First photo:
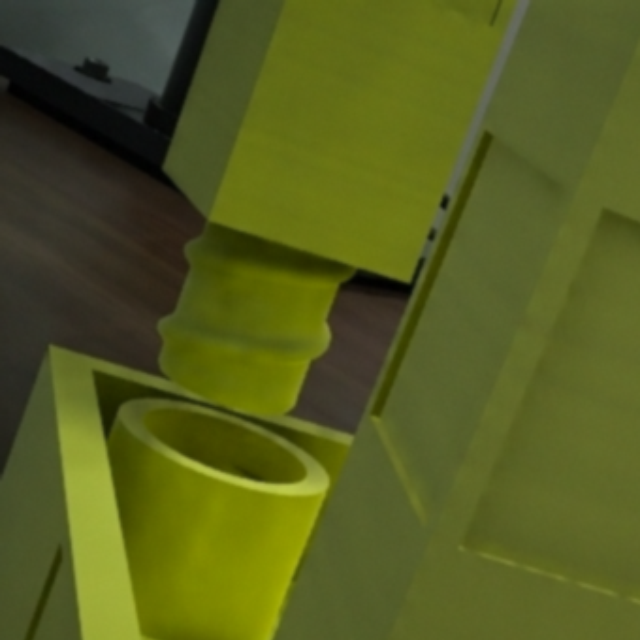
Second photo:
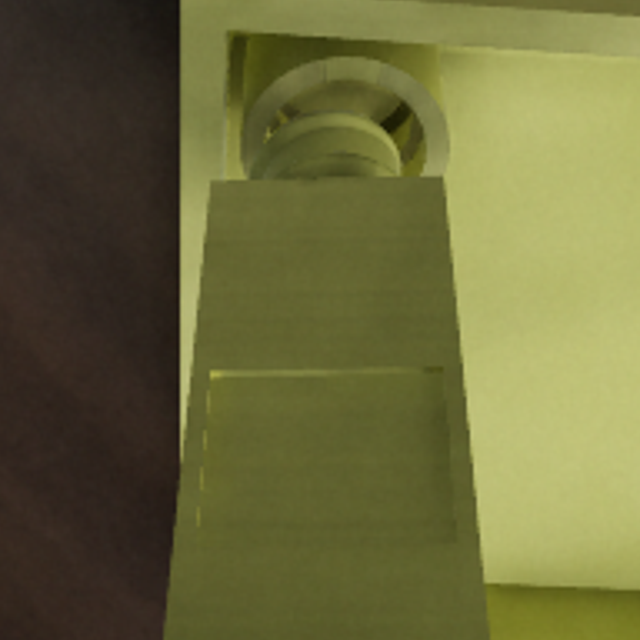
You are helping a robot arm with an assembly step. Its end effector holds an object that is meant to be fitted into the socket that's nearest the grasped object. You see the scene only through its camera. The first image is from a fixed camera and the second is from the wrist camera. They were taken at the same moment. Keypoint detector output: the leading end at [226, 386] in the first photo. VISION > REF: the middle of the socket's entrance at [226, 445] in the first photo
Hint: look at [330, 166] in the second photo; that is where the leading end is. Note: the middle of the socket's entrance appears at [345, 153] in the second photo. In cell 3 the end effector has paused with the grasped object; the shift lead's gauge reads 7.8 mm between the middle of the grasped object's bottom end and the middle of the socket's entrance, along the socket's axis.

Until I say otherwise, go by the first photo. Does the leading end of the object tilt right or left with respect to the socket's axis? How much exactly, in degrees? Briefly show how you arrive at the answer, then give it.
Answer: Leading end at [226, 386]
50 mm back along its center line: [343, 60]
If it were straight, that would be at [349, 63]
The difference has a component of 6.1 px left
At about 7.36 px/mm, that's 6.1 / 7.36 = 0.8 mm
Its tail end leans asin(0.8 / 50) = 1° that way, so its leading end points right
Answer: 1° right

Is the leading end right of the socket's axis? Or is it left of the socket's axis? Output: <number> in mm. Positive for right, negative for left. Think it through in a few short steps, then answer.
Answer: Leading end at [226, 386], socket at [226, 445]
Gap along the axis ≈ 7.8 mm
Pushed straight in, it lands at [207, 434]
Its miss has a component of 21.2 px left
Scale that way ≈ 6.99 px/mm
Offset = 21.2 / 6.99 = 3.0 mm
Answer: -3.0

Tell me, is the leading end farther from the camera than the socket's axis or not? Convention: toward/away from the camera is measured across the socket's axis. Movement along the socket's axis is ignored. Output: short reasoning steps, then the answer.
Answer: The first photo: leading end at [226, 386], socket at [226, 445]
The second photo: leading end at [330, 166], socket at [345, 153]
Let g be the gap along the axis, d the offset away from the first photo's camera, and s the offset to the right in the first photo
s ≈ -3.0 mm
In the first photo it looks 8.1 mm out along the axis: 0.96 g + 0.29 d = 8.1
In the second photo it looks 1.9 mm out along the axis: 0.55 g - 0.78 d + 0.29 s = 1.9
Solving: g = 7.8 mm, d = 2.0 mm
Answer: yes
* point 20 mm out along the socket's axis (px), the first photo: [274, 321]
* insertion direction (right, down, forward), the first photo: [-0.39, 0.89, 0.21]
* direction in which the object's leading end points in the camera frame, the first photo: [-0.38, 0.90, 0.21]
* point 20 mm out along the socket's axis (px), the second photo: [348, 232]
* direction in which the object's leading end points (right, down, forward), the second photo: [0.00, -0.74, 0.68]
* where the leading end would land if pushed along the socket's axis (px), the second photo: [330, 137]

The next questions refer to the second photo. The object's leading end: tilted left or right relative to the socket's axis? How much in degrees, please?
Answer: 1° right

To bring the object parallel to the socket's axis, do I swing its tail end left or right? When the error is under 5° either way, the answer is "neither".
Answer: neither
